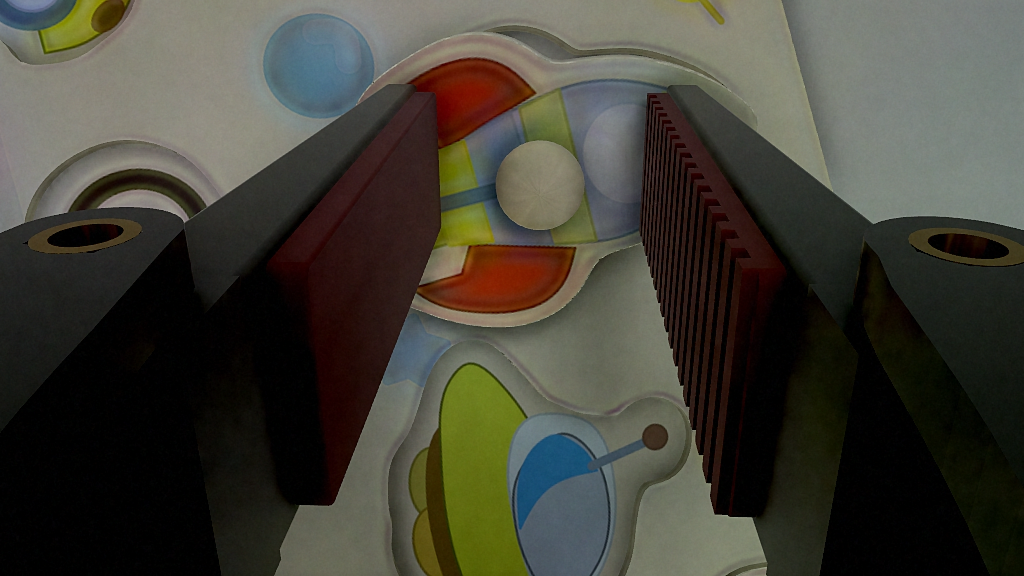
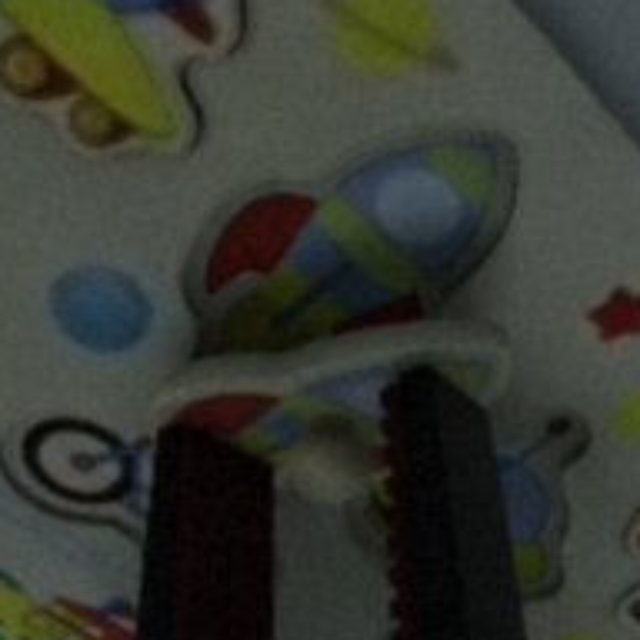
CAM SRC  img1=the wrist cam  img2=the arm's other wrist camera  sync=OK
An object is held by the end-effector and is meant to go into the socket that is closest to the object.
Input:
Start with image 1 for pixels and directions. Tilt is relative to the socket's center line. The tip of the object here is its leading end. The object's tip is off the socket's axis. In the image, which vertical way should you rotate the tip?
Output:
Down
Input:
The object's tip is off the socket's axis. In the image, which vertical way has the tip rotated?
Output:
Up
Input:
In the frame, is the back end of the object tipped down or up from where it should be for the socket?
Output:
down
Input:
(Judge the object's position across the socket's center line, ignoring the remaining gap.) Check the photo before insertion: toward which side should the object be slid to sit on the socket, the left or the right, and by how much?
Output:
The right, 9 mm
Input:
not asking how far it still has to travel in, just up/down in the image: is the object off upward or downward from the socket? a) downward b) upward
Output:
a
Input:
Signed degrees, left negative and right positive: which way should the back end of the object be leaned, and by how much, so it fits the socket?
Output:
+11°
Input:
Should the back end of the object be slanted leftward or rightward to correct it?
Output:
It should be slanted rightward.
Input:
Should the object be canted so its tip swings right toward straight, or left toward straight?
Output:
Left
